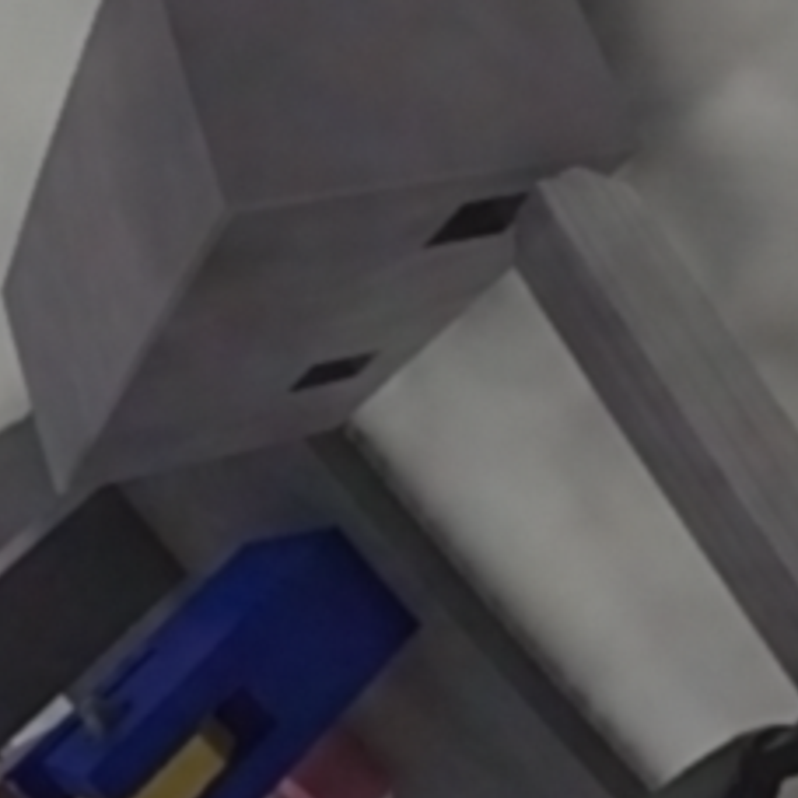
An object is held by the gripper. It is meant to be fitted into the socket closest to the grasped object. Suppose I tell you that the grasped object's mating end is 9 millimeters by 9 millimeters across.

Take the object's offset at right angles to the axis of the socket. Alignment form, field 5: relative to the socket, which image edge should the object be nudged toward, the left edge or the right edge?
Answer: Left edge
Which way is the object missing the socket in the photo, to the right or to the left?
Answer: It's missing it to the right.
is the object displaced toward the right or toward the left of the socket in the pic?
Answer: toward the right
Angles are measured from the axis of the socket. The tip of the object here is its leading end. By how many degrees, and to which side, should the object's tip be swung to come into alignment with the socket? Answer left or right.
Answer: 10 degrees, right
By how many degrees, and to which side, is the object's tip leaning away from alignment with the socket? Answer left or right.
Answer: 10 degrees, left
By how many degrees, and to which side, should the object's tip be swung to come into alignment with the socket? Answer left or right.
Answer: 10 degrees, right
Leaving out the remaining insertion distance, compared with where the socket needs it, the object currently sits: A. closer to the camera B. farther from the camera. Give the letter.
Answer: A
